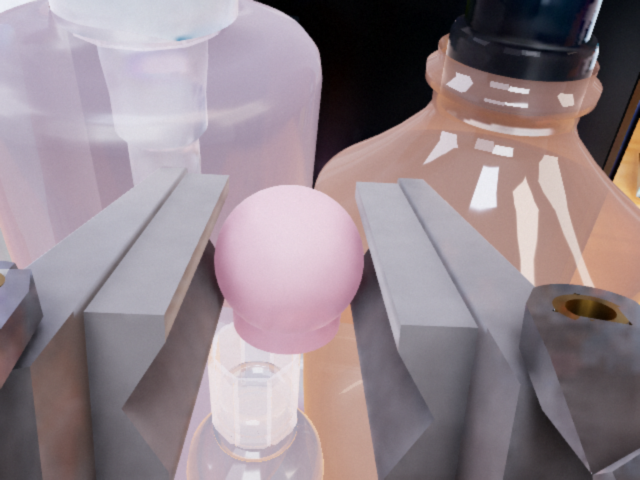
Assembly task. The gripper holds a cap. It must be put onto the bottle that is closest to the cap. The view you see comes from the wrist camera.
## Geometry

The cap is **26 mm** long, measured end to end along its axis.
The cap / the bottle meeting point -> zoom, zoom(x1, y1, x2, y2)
zoom(160, 80, 520, 440)
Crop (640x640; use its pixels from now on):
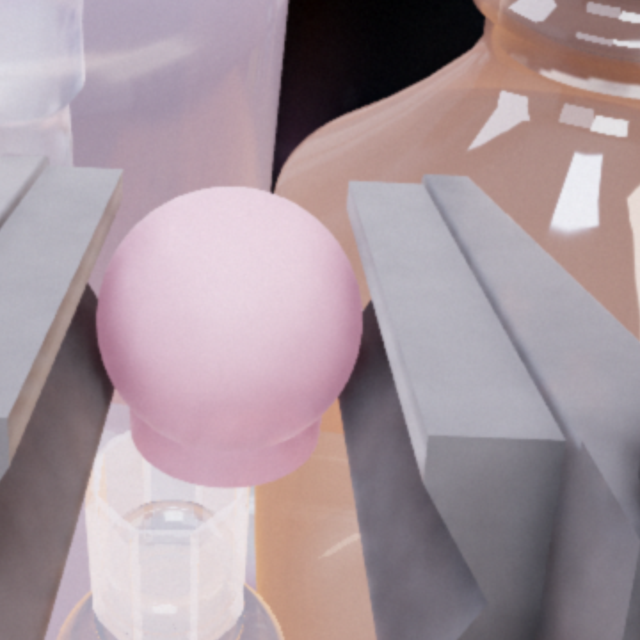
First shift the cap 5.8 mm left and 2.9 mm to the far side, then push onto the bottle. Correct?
Not yet. Swing the cap's top 8° to the near side, pivoting on its bottom. Then make that move, and guide it straight on.
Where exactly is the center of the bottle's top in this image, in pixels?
[169, 475]
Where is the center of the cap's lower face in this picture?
[225, 426]
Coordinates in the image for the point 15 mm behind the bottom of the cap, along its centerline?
[231, 301]
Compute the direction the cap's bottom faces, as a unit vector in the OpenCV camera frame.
[-0.06, 0.86, 0.51]
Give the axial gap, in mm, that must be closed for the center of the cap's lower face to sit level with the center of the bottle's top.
10.7 mm
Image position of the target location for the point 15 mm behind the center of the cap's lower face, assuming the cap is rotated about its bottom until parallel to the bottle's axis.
[229, 314]
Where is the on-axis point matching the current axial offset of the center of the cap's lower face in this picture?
[169, 406]
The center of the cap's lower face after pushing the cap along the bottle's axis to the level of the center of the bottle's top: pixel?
[222, 496]
